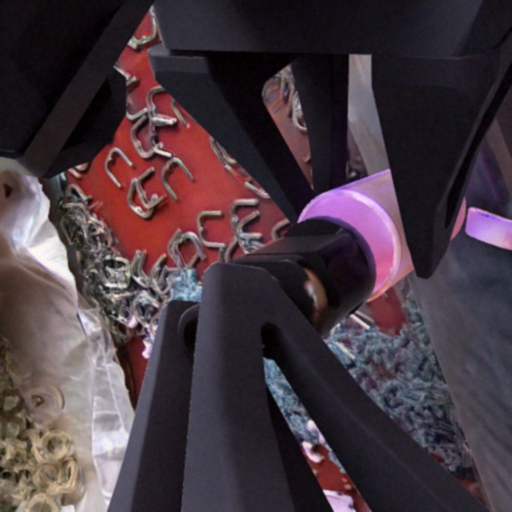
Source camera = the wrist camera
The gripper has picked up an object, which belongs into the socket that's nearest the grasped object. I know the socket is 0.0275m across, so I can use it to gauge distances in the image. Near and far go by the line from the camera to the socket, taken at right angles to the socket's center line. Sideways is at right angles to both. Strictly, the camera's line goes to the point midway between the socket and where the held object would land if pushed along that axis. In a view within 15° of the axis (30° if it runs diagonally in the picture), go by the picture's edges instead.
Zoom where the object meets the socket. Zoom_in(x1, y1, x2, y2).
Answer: zoom_in(230, 140, 460, 370)
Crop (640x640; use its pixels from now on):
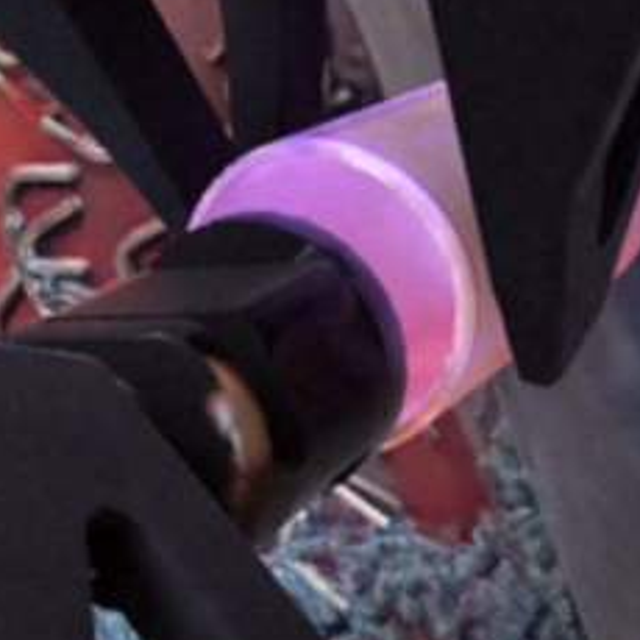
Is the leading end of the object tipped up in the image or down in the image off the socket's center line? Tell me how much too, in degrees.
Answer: 1° up
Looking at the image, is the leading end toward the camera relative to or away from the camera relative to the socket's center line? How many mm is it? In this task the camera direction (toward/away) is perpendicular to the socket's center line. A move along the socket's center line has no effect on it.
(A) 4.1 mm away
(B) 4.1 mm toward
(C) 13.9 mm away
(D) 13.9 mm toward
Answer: A
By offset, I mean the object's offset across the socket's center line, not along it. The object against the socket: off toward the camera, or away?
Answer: away
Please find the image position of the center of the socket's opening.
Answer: x=315, y=301
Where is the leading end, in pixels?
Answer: x=275, y=348
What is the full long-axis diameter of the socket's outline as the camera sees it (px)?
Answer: 293
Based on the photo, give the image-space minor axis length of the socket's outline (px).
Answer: 251
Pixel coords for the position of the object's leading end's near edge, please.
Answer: x=389, y=286
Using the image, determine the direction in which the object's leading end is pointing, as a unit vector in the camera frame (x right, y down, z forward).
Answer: [0.56, -0.27, 0.79]
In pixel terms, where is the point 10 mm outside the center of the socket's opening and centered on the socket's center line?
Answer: x=264, y=329
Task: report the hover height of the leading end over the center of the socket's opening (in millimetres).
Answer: 3.7
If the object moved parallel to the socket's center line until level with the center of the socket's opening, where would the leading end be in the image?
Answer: x=294, y=338
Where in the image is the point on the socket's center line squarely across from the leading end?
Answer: x=297, y=311
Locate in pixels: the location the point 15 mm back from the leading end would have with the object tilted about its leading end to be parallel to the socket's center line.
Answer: x=194, y=395
